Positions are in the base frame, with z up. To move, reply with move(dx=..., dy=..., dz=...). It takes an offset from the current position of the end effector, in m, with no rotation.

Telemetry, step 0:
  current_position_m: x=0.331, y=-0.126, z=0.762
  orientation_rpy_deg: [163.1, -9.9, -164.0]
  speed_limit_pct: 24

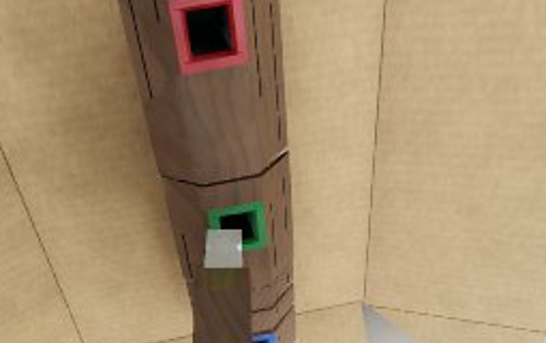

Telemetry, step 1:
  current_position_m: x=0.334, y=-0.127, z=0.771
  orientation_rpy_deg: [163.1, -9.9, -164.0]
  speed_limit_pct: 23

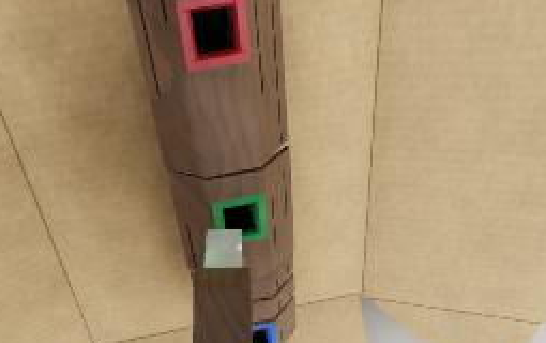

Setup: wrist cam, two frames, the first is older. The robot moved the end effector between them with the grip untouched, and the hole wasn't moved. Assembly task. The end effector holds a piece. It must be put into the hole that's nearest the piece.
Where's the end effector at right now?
x=0.334, y=-0.127, z=0.771
